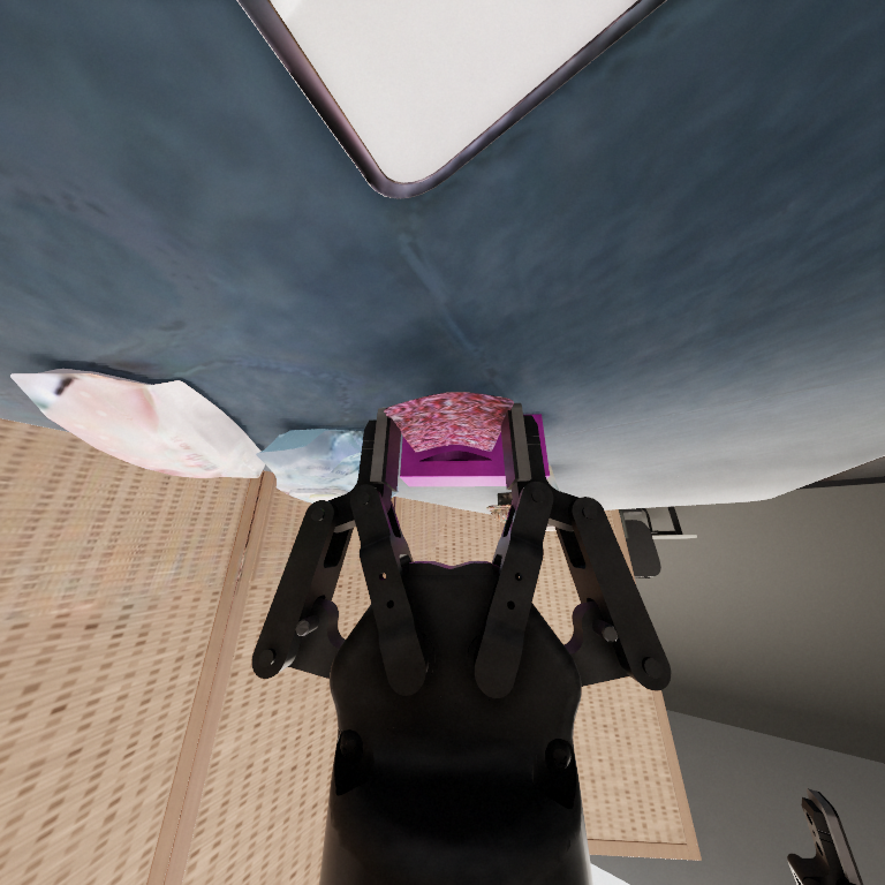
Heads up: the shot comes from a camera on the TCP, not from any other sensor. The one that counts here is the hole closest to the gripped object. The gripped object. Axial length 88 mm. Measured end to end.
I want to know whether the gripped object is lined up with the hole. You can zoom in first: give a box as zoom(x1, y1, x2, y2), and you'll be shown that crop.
zoom(390, 330, 570, 510)
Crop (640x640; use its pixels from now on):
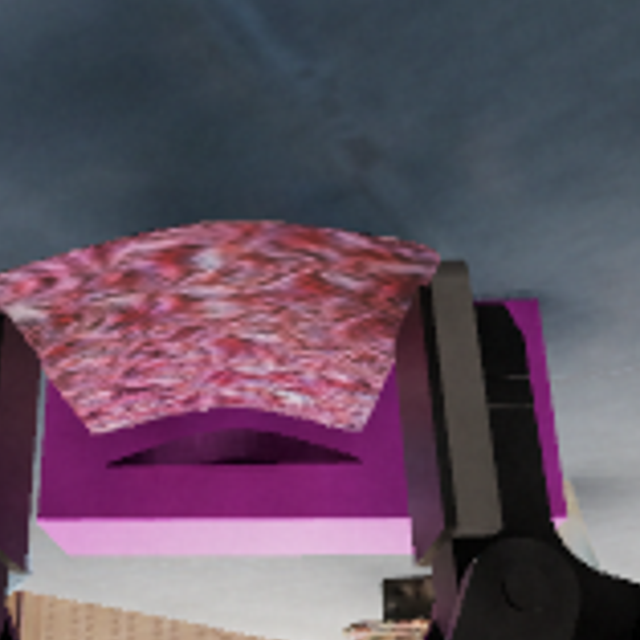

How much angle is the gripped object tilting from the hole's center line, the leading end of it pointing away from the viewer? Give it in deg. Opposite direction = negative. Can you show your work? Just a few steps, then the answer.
If it were straight, the gripped object would be seen about 20° from end-on
It's seen about 14° from end-on
Its rear end leans 20 - 14 = 6° toward the viewer, so its leading end points away from the viewer
Answer: 6

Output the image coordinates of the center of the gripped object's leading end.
(226, 420)

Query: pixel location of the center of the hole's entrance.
(231, 446)

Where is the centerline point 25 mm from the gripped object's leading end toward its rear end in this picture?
(222, 387)

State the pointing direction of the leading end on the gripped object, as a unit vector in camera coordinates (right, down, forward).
[0.07, 0.26, 0.96]

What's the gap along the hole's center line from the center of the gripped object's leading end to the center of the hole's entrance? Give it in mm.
Unclear from this far: about 0 to 22 mm. A closer look would help.

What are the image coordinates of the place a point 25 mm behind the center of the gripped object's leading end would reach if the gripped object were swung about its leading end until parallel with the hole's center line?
(220, 373)

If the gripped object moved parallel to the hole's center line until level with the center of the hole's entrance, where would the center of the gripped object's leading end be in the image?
(230, 447)

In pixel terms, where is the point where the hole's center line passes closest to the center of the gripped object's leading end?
(228, 419)
